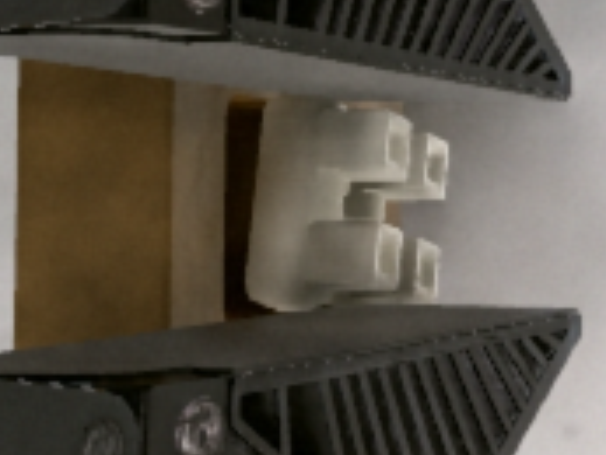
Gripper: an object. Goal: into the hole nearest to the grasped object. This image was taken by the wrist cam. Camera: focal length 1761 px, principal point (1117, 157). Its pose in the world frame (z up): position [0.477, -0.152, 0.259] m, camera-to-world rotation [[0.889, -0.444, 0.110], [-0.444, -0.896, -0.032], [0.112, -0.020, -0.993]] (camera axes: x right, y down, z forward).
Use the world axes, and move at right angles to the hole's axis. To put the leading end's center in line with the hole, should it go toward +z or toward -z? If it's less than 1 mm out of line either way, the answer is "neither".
-z

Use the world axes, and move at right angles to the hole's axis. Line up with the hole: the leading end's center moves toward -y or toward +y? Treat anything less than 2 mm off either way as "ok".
ok

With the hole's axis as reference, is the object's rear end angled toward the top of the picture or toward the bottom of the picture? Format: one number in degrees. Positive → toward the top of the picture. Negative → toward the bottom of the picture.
0.5

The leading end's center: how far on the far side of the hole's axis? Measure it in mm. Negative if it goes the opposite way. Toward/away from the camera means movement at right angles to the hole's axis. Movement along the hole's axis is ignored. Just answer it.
-3.1

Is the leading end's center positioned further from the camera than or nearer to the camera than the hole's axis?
nearer

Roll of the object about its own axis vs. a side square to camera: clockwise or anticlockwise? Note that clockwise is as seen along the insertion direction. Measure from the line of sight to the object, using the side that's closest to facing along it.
clockwise

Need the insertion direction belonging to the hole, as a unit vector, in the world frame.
[-0.89, 0.45, 0.00]

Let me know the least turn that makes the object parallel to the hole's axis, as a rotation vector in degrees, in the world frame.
[3, 7, -1]

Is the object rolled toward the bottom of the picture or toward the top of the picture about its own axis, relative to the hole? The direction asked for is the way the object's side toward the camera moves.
up

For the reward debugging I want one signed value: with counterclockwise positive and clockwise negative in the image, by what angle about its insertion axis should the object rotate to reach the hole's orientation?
11.5°

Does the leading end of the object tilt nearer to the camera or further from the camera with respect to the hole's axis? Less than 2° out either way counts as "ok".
further

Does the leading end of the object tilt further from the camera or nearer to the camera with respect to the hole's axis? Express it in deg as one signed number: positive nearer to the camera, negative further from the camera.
-7.6

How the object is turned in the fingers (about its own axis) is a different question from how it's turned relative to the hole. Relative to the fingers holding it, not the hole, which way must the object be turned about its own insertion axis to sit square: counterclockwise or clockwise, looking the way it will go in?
Counterclockwise

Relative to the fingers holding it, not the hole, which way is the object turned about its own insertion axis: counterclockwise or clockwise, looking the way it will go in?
Clockwise

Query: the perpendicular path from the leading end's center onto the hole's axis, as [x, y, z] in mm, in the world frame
[-0.1, -0.2, -3.1]
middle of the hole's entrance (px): (260, 211)
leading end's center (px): (286, 210)
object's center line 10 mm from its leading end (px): (376, 209)
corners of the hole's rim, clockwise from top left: (226, 92), (294, 102), (291, 319), (222, 333)
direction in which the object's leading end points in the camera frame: [-1.00, 0.01, 0.02]
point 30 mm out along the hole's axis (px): (539, 212)
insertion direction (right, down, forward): [-0.99, -0.01, -0.11]
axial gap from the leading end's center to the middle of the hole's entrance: 3.8 mm
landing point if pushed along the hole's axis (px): (249, 210)
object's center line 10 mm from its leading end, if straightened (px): (381, 210)
